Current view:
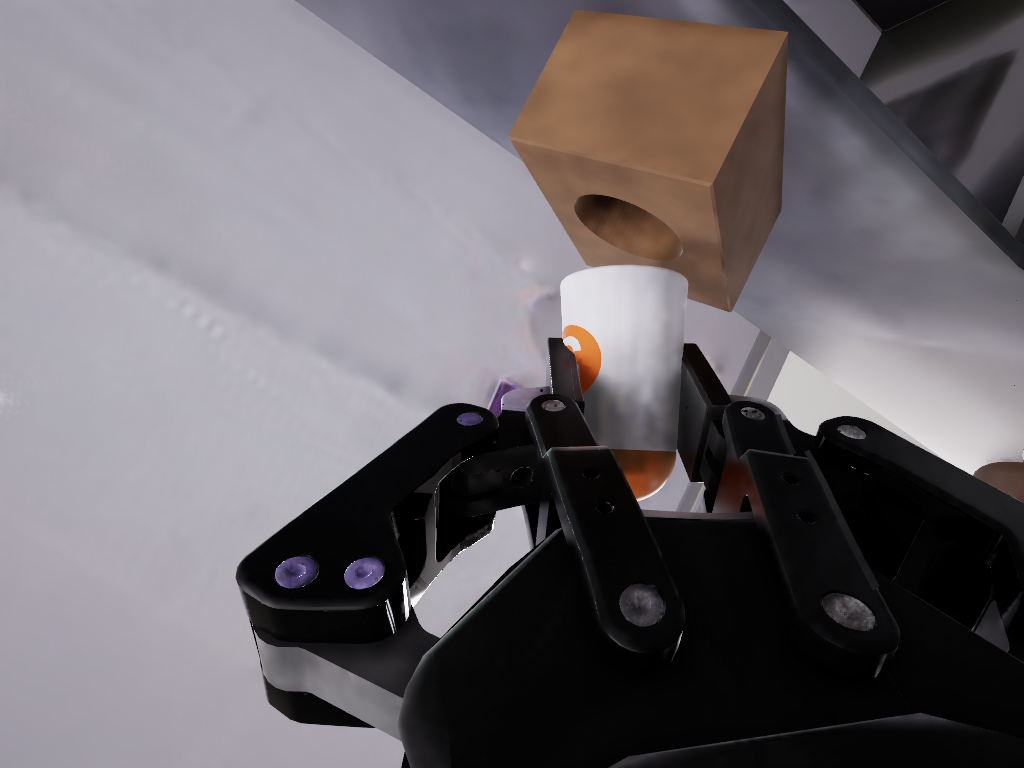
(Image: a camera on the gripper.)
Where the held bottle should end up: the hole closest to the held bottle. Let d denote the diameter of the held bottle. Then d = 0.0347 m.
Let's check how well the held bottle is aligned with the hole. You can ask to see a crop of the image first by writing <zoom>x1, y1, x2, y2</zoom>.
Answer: <zoom>420, 70, 850, 500</zoom>
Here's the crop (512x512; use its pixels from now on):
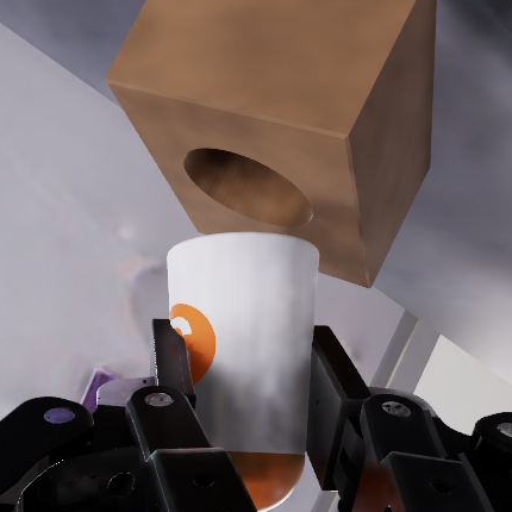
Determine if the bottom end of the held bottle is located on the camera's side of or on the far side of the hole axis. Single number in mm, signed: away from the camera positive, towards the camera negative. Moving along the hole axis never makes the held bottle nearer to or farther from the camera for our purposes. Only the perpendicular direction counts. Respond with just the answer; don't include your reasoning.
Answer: -14.8
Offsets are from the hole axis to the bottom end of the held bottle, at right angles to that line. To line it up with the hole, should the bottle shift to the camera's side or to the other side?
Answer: the other side
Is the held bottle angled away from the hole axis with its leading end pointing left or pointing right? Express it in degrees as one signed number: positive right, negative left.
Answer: -25
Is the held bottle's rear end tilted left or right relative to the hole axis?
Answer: Right
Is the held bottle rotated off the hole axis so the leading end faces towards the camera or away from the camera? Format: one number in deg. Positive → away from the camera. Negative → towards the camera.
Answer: 1
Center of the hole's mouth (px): [246, 189]
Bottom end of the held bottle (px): [241, 254]
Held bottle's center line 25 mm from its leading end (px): [240, 360]
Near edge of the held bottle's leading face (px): [254, 230]
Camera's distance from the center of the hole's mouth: 19.2 cm
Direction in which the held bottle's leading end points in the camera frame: [0.04, -0.99, 0.12]
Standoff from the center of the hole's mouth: 20.3 mm
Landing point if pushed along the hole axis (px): [279, 178]
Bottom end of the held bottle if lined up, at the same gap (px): [211, 258]
